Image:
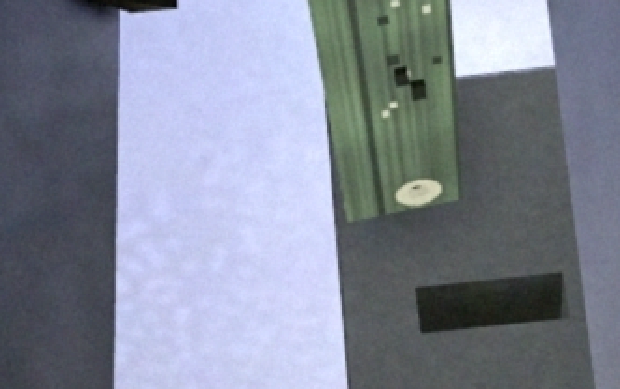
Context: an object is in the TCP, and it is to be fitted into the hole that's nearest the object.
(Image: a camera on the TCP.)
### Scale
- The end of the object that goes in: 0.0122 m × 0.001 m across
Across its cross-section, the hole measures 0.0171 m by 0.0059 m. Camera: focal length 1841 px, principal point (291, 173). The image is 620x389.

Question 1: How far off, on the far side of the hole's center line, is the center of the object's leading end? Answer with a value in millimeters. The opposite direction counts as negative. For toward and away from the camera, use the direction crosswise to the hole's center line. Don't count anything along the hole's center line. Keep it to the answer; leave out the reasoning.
0
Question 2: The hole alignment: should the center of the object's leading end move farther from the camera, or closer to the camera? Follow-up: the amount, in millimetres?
0 mm
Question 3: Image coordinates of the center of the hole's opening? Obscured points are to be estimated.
(491, 302)
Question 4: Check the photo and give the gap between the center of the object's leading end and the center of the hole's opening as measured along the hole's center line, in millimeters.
24 mm
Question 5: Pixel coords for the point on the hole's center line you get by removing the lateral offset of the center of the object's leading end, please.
(486, 203)
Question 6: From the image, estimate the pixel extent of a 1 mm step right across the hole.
8.8
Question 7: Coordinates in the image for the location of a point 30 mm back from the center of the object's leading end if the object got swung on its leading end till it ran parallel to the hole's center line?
(383, 45)
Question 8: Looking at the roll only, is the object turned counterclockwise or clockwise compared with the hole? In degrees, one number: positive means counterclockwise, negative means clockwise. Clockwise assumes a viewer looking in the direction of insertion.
6.0
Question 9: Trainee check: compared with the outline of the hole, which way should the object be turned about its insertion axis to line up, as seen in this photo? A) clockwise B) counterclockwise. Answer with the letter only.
A
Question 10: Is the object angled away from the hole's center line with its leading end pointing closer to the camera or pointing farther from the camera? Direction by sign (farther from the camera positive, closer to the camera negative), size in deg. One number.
0.3
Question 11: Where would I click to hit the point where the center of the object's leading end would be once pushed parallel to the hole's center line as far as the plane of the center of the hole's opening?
(417, 305)
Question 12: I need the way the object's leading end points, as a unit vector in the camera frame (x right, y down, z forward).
[0.11, 0.49, 0.86]
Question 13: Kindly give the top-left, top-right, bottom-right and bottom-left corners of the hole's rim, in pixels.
(414, 287), (562, 271), (569, 318), (419, 333)
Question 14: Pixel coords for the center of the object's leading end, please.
(404, 206)
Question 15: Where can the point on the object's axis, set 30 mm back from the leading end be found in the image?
(385, 46)
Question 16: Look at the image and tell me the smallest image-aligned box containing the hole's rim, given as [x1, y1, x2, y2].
[414, 271, 569, 333]
